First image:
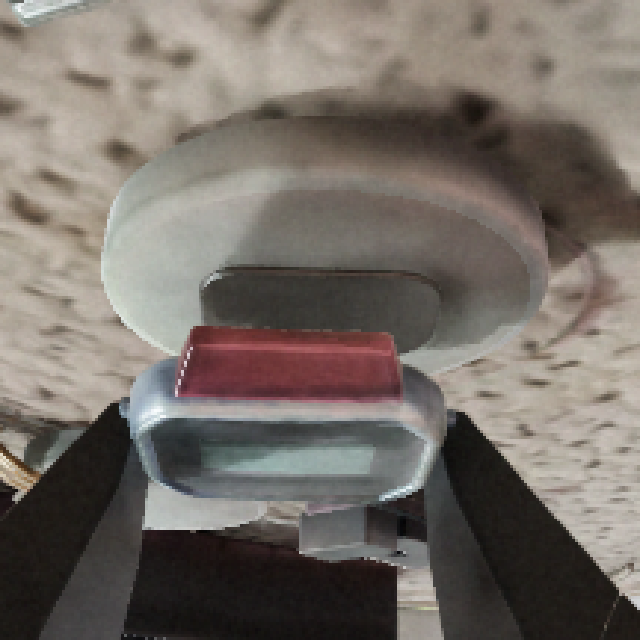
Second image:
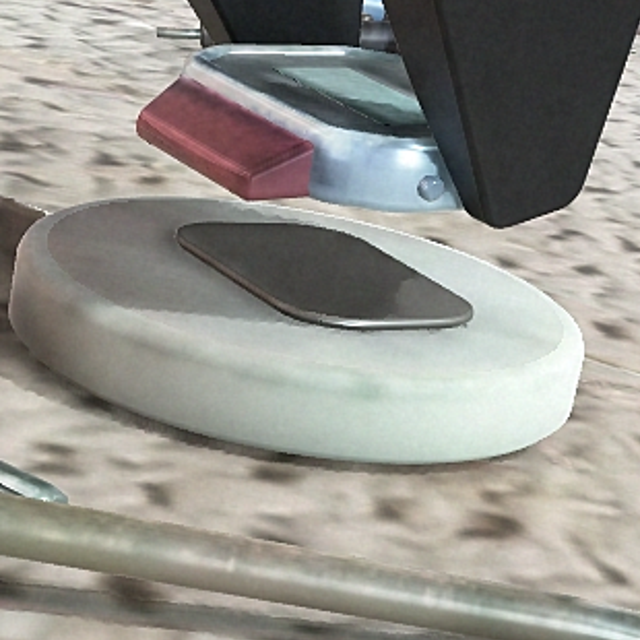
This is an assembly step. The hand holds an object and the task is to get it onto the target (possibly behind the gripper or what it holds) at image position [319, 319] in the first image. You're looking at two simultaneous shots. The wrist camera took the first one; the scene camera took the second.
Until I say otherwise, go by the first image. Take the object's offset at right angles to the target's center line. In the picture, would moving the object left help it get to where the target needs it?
No
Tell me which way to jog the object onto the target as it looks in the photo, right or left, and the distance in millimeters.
Right, 4 millimeters
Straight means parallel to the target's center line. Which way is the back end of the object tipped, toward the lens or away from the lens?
Toward the lens
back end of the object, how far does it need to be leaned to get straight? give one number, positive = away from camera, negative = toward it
+4.3°
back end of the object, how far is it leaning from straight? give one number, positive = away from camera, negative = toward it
-4.3°
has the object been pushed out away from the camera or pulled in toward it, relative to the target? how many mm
pulled in toward the camera, 1 mm
